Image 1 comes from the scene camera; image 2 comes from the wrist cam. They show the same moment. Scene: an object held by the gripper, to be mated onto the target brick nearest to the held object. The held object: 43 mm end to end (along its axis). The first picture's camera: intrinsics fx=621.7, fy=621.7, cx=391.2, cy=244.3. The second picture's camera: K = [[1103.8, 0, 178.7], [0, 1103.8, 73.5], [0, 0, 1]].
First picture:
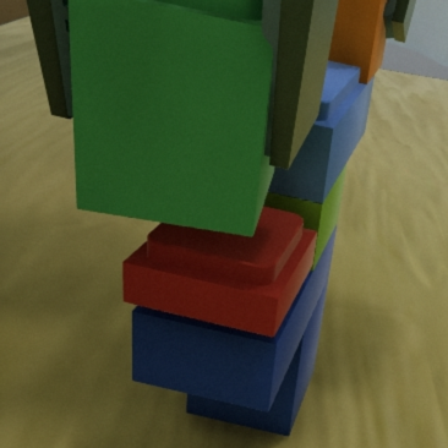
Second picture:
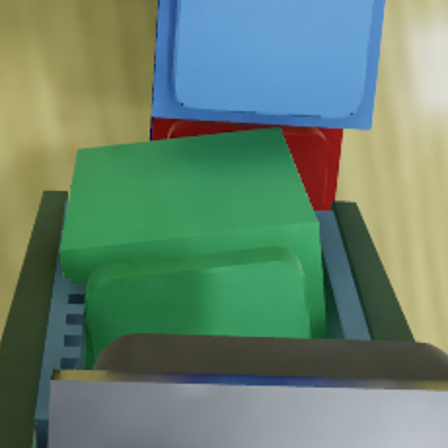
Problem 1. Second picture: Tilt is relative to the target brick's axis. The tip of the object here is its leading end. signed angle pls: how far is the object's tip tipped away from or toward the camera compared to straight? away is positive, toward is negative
-2°
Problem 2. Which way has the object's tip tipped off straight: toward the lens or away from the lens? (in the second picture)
Toward the lens, by 2°.
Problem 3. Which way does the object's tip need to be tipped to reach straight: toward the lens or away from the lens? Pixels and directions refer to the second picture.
Away from the lens, by 2°.
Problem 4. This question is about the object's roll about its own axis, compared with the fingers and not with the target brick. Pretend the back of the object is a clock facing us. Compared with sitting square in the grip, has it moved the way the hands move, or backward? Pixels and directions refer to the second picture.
It has moved backward, 9°.
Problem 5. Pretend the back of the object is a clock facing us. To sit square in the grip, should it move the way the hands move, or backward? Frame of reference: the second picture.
It should move the way the hands move, 9°.
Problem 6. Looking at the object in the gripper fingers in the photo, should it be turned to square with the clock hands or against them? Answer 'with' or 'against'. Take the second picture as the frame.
with
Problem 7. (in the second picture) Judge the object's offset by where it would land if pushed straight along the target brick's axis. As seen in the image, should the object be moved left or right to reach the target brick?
Right
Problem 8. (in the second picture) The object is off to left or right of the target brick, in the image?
Left
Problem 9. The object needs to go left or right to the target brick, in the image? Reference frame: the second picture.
Right
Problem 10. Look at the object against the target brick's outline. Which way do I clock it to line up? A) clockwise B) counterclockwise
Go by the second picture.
A
